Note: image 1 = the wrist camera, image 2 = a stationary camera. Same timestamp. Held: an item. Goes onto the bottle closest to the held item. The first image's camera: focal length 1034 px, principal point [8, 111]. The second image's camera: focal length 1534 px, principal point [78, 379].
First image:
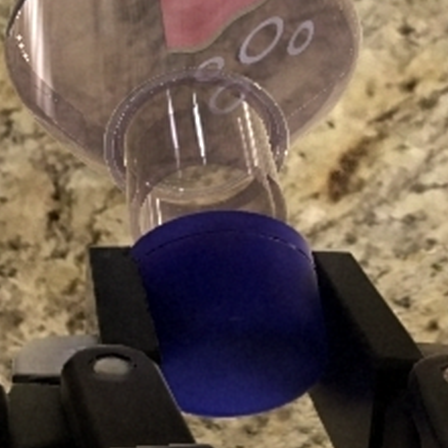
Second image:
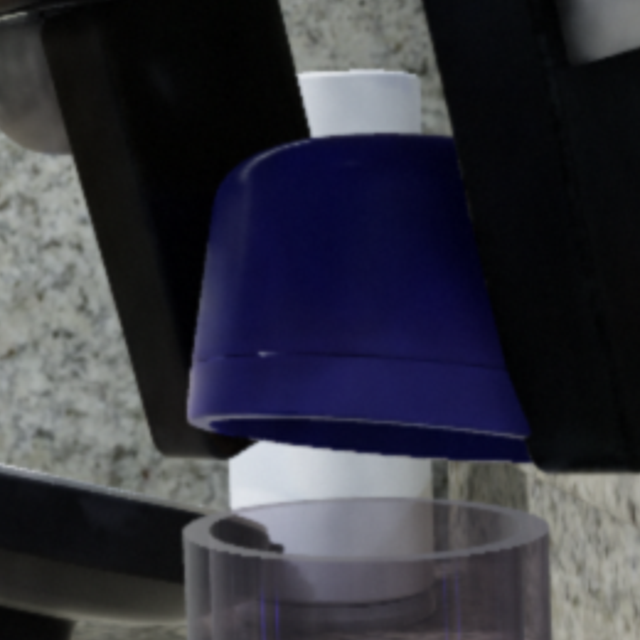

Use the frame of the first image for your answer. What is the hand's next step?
Tilt the item's tail end 13 deg to the near side, pivoting on its leading end. Shift the item 5.8 mm to the near side. Then slide it straight on.
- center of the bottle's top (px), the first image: [207, 219]
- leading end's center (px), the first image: [215, 267]
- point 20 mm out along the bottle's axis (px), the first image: [220, 304]
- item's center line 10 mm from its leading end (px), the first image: [223, 321]
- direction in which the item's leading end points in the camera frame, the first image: [0.03, -0.71, 0.70]
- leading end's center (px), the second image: [389, 441]
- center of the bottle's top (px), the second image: [362, 525]
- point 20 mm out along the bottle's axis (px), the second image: [353, 241]
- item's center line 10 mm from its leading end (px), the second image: [400, 306]
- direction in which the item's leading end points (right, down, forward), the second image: [-0.10, 0.99, -0.11]
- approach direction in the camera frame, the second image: [0.05, 1.00, 0.08]
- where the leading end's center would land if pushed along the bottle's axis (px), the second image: [391, 512]
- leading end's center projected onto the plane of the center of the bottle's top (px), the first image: [212, 246]
